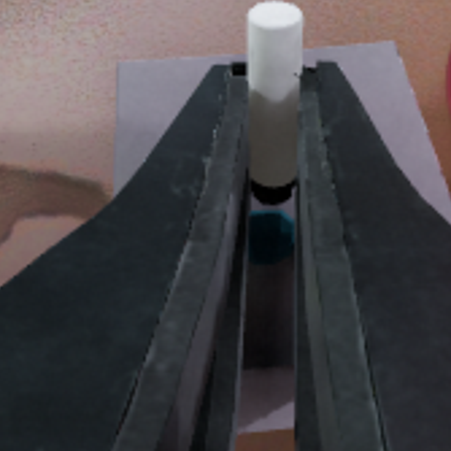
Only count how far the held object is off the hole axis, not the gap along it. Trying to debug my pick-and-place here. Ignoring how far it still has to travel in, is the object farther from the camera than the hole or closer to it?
Farther
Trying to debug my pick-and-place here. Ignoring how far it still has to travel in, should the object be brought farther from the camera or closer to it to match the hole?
Closer
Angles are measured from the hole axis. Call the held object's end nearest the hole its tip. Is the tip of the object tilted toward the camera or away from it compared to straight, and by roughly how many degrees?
Toward the camera, 13°
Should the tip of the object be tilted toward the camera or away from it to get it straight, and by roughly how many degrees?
Away from the camera, 13°
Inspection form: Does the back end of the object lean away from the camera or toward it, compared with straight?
The back end leans 13° away from the camera.
